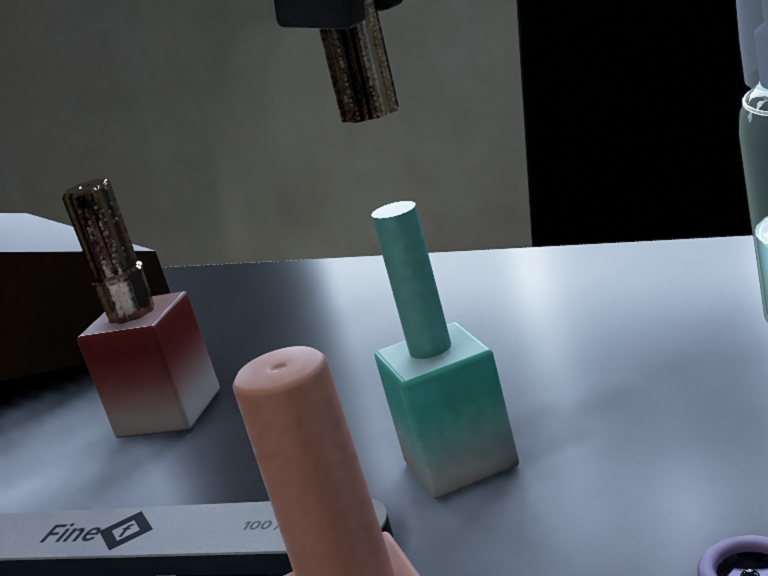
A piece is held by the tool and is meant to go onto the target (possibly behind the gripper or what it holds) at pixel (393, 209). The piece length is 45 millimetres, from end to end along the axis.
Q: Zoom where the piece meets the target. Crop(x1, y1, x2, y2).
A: crop(250, 30, 520, 300)
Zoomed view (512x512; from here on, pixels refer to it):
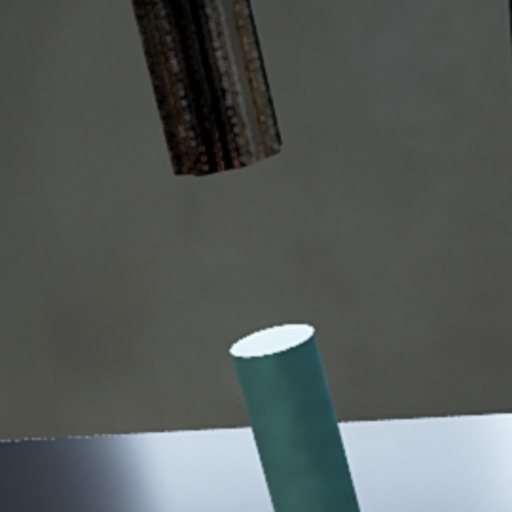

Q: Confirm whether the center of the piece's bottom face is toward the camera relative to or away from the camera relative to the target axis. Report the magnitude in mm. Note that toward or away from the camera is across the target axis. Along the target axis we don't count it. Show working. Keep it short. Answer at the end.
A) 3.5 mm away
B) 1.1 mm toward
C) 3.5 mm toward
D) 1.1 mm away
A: Bottom at [228, 158], target at [271, 340]
Gap along the axis ≈ 25.0 mm
Pushed straight on, it lands at [274, 332]
Its miss has a component of 7.3 px away from the camera
Scale that way ≈ 2.06 px/mm
Offset = 7.3 / 2.06 = 3.5 mm
Answer: A

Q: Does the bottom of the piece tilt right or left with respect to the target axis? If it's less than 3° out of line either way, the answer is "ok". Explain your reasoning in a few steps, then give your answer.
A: Bottom at [228, 158]
20 mm back along its center line: [193, 11]
If it were straight, that would be at [189, 12]
The difference has a component of 4.0 px right
At about 7.65 px/mm, that's 4.0 / 7.65 = 0.5 mm
Its upper end leans asin(0.5 / 20) = 1° that way, so its bottom points left
Answer: ok

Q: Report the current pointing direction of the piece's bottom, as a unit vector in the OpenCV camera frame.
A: [0.22, 0.91, 0.36]
